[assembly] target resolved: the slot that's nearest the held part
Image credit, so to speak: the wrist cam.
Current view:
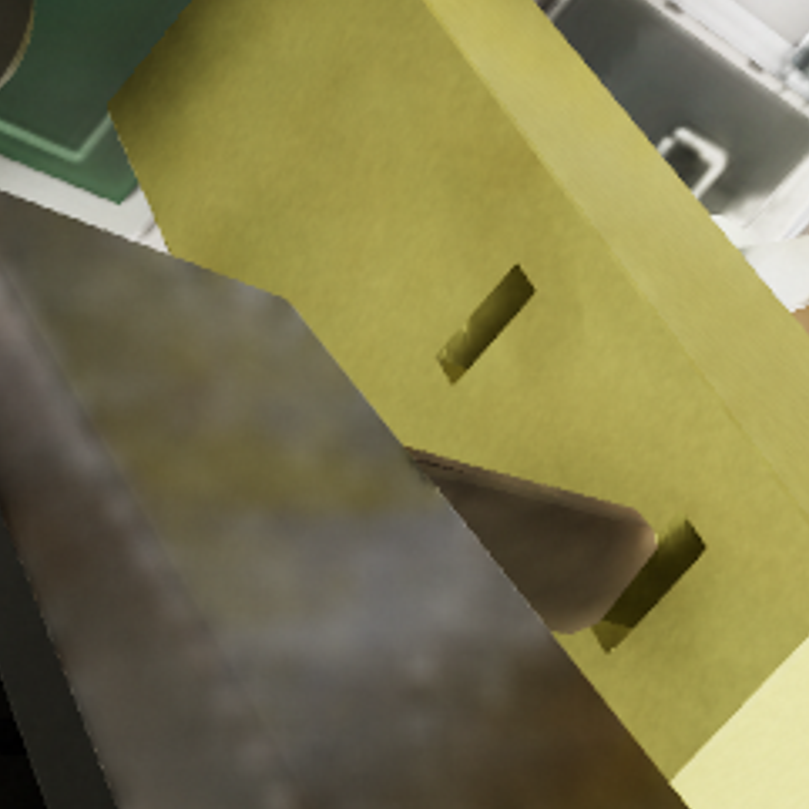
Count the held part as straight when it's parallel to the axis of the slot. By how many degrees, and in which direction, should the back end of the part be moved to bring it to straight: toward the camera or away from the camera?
7°, away from the camera
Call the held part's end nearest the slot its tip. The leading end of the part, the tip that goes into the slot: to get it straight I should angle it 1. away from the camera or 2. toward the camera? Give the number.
2
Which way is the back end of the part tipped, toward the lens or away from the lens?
Toward the lens
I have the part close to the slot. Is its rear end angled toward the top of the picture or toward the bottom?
Bottom
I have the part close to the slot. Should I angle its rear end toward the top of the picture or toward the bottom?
Top
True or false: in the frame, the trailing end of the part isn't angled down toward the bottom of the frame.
False
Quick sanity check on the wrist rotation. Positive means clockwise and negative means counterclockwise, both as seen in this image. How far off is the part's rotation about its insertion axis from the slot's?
-5°
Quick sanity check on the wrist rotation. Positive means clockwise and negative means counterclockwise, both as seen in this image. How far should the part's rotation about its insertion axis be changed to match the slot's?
5°
